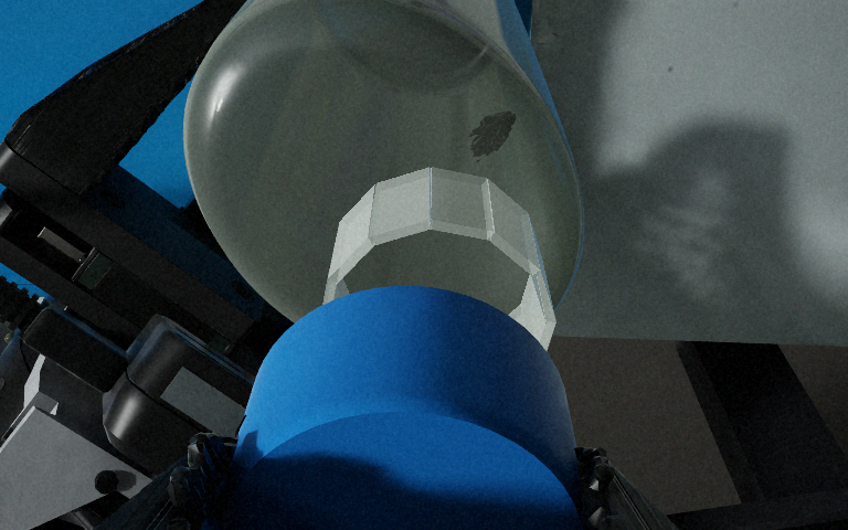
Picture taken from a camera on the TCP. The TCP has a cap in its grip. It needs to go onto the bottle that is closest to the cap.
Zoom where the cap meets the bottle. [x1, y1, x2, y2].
[210, 60, 680, 530]
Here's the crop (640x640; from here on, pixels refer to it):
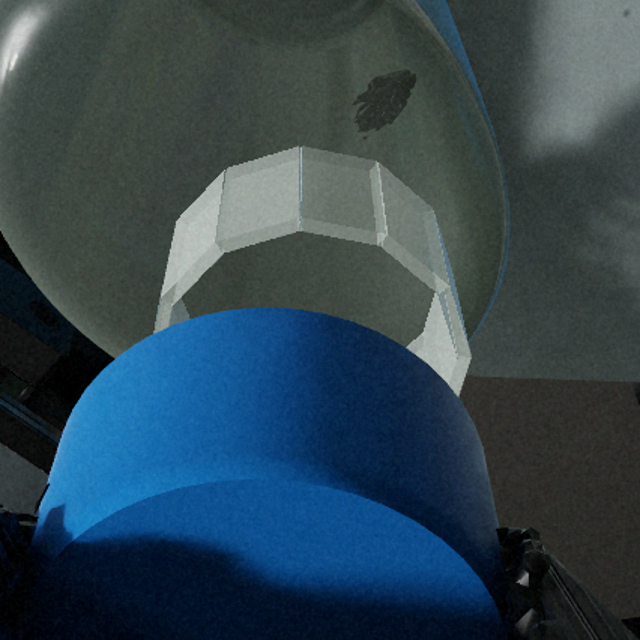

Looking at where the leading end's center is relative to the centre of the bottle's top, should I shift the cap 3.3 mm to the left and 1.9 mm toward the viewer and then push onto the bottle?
No. That move goes the wrong way. Shift the cap 3.3 mm to the right and 1.9 mm toward the viewer. Then guide it straight on.

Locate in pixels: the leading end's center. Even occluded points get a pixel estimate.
[271, 496]

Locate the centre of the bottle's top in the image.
[308, 364]

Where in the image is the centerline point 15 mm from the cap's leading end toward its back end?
[265, 616]

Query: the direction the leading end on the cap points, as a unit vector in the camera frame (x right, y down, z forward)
[0.02, -0.47, 0.88]

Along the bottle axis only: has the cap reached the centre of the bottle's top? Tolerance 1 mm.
no

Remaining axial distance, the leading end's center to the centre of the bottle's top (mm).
18.9 mm

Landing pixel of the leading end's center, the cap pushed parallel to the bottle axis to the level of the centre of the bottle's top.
[275, 379]

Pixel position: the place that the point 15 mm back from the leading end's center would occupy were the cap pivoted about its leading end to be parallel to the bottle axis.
[267, 618]
